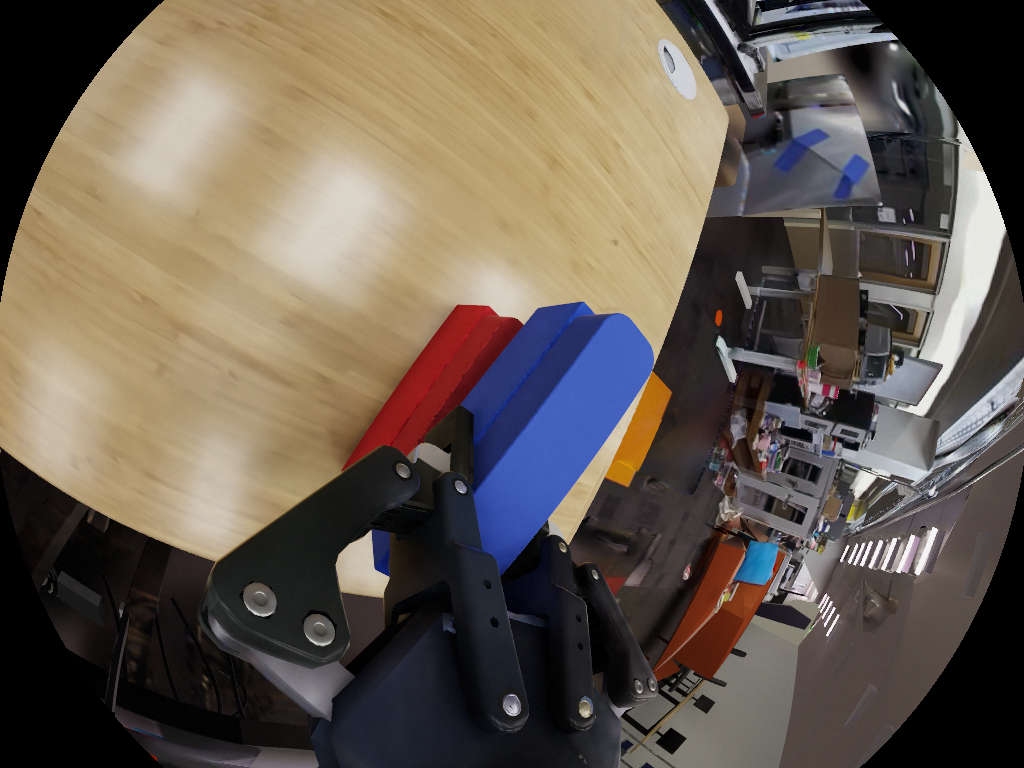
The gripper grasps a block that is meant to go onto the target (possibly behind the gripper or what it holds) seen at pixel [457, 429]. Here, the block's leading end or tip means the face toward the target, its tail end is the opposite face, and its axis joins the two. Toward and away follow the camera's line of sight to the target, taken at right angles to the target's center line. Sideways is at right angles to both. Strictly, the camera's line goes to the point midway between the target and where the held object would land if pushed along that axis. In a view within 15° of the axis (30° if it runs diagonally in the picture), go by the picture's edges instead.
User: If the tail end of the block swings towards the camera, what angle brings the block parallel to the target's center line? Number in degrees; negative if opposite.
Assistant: -13
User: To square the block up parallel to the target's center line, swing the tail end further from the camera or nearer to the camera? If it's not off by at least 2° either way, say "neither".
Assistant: further
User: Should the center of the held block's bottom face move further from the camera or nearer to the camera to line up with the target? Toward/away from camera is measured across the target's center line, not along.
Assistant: nearer
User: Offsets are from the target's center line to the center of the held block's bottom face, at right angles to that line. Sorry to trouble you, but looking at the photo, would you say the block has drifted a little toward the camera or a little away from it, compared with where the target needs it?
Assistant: away
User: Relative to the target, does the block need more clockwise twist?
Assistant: No.
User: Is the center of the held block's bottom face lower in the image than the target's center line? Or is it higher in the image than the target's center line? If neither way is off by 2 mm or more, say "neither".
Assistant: higher
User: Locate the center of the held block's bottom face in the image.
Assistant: (478, 434)
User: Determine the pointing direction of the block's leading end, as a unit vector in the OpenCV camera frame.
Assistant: [-0.38, -0.12, 0.92]
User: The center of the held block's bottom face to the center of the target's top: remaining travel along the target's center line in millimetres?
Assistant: 12.7 mm
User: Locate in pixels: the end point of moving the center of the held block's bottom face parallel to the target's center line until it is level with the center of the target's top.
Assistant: (465, 425)
